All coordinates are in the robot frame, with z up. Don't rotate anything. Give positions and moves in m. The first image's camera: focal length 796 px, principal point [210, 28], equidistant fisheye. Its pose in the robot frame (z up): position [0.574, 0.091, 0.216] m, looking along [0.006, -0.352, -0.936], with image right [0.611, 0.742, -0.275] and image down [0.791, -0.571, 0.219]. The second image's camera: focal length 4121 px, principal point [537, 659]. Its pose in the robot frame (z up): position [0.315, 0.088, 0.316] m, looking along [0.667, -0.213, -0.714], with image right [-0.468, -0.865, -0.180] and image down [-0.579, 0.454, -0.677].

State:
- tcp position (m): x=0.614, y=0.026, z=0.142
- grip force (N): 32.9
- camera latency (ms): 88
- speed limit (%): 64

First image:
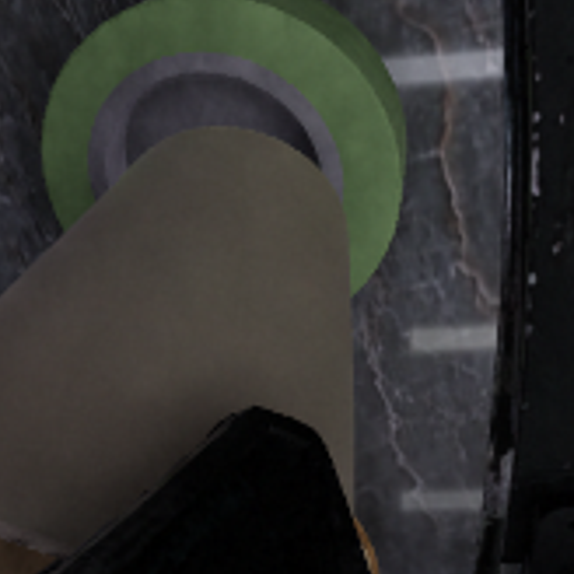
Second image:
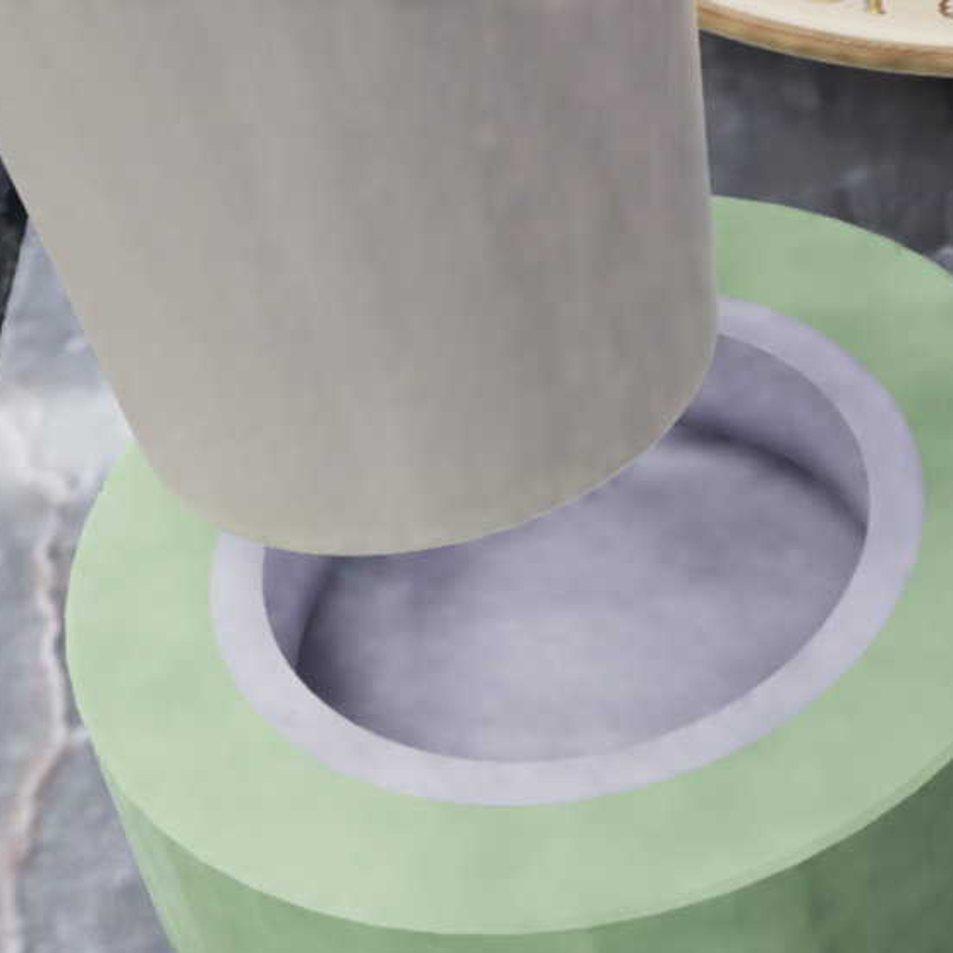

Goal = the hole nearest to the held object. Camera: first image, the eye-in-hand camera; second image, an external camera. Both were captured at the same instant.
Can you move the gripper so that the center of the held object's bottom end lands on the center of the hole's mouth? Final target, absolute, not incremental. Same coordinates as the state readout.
x=0.604, y=0.019, z=0.124
